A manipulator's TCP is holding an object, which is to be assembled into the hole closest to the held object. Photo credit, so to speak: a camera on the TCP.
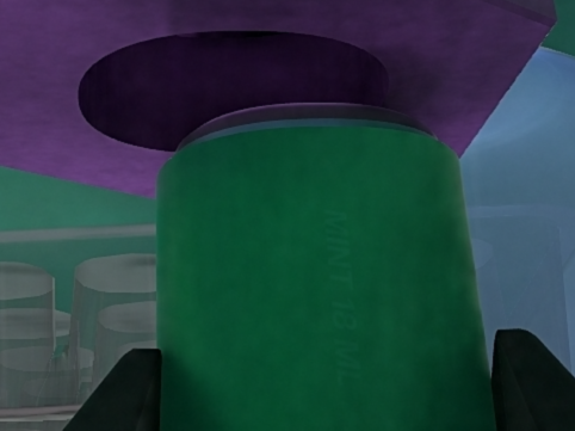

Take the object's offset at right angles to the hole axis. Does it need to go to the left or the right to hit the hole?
left
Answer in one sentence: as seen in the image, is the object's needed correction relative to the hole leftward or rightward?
Its needed correction is leftward.
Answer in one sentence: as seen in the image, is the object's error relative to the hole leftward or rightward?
Its error is rightward.
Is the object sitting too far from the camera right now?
Yes
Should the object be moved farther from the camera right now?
No
